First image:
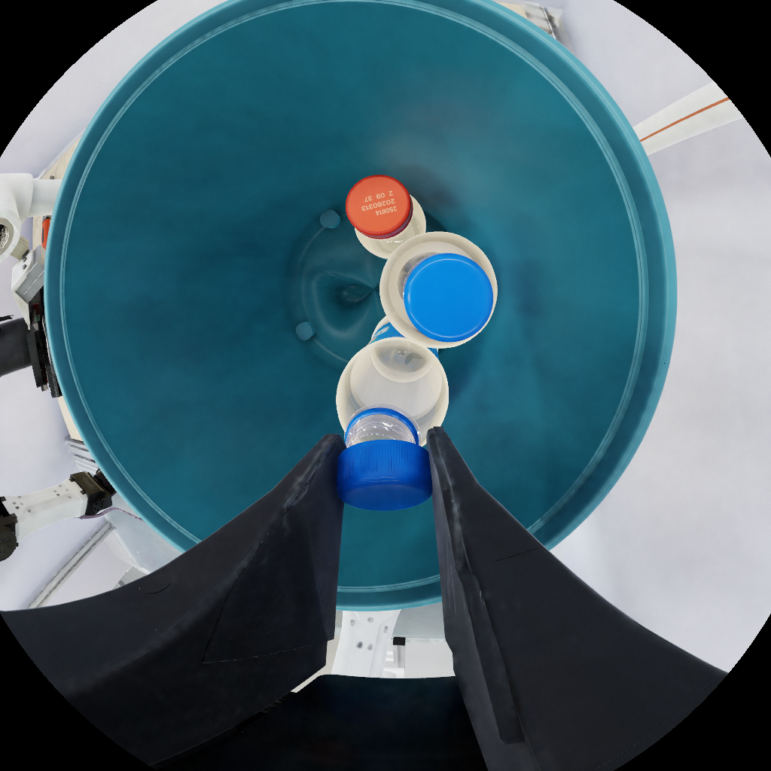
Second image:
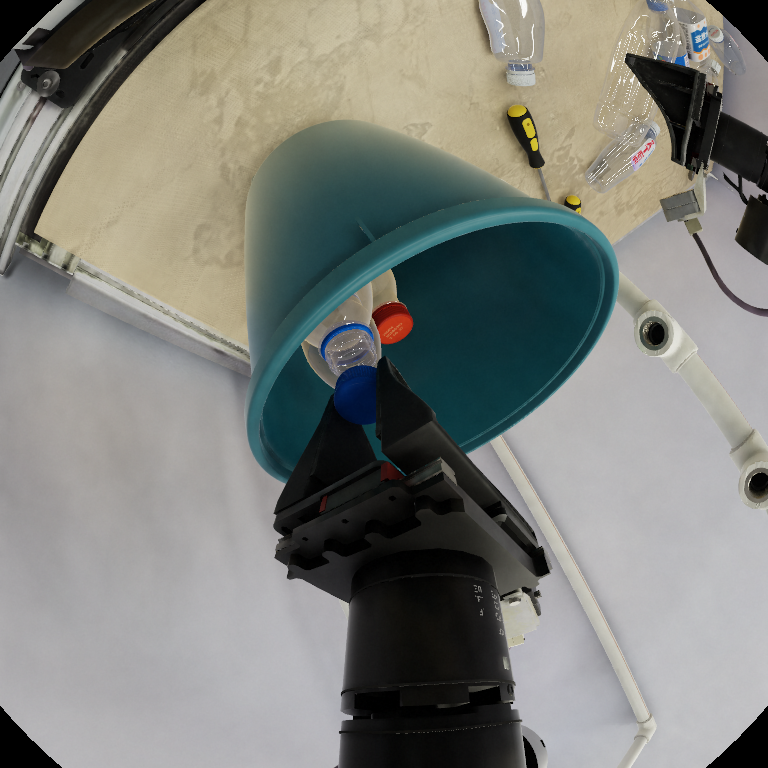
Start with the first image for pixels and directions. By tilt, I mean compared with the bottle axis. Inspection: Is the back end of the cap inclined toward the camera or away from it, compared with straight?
The back end is inclined 28.2° away from the camera.
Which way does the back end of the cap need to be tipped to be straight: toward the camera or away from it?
The back end needs to be tipped toward the camera.
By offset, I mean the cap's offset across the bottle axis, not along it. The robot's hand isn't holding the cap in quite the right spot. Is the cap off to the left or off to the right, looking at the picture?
It's off to the right.
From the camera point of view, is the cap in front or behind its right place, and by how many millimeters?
In front, 8 mm
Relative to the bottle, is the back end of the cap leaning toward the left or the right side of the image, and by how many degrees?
Toward the right side, 11.9 degrees
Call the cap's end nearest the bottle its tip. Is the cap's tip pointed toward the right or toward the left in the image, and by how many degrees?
Toward the left, 11.9°
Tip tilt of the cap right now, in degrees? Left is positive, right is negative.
+11.9°
